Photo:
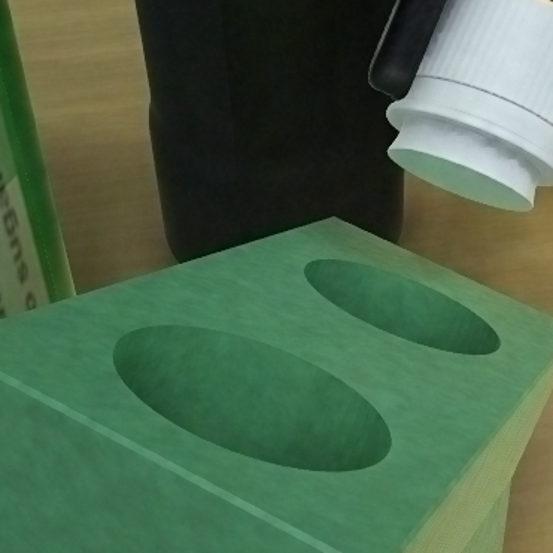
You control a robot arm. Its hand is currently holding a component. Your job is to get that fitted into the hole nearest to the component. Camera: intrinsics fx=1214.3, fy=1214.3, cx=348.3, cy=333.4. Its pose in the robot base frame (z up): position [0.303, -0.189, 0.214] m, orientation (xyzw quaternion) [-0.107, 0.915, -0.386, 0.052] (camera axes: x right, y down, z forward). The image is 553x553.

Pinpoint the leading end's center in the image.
[459, 181]
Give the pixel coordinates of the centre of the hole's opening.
[402, 304]
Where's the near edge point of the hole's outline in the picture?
[390, 333]
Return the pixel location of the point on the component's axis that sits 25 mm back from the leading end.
[515, 41]
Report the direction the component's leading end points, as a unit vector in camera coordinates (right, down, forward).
[-0.38, 0.93, -0.03]
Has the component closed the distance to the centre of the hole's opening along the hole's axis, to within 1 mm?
No
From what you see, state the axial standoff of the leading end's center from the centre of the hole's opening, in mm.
19.9 mm
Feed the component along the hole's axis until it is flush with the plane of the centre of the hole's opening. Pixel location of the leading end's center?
[414, 289]
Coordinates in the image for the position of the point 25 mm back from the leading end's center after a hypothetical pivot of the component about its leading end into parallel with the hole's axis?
[518, 35]
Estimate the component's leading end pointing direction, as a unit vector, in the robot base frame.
[0.21, 0.74, -0.64]
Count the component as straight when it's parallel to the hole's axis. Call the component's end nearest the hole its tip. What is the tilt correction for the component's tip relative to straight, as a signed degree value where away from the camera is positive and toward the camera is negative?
+20°
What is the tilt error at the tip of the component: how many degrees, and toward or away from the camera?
20° toward the camera
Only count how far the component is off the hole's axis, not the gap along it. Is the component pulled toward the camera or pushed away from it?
pushed
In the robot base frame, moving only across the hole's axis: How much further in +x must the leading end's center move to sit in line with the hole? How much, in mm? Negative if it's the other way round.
0.0
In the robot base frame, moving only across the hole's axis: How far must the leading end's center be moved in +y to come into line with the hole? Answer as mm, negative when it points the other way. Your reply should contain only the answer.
10.2
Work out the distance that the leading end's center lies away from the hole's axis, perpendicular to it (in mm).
11.7 mm
